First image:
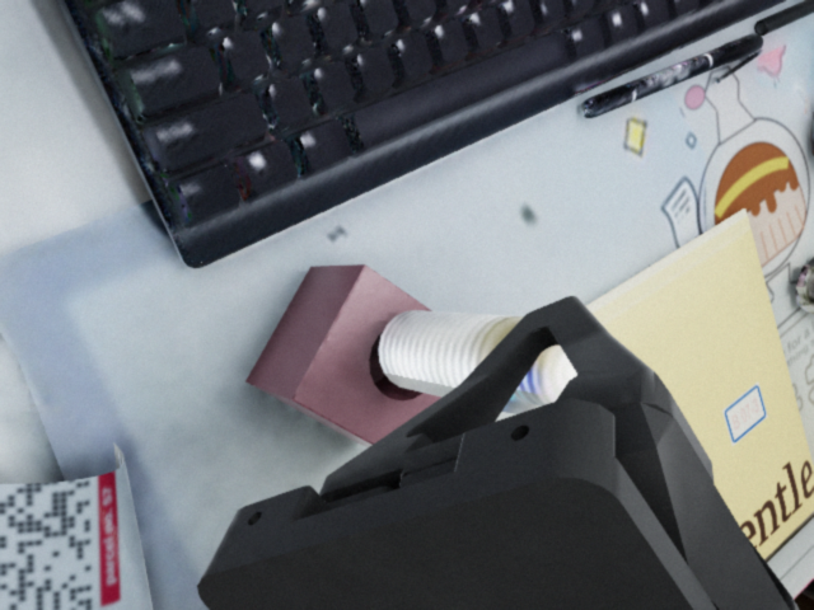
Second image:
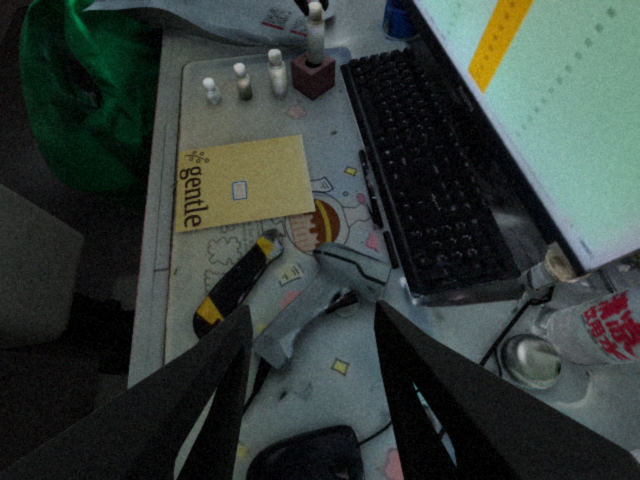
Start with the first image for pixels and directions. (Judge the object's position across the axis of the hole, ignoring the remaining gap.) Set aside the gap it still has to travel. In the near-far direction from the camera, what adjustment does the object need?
Move it farther from the camera.

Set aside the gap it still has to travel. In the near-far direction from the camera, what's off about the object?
It's too near the camera.

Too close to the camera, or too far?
Too close.

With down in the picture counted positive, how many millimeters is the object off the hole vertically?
-4 mm

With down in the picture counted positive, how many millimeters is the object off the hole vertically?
-4 mm

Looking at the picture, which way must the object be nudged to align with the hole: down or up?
Down
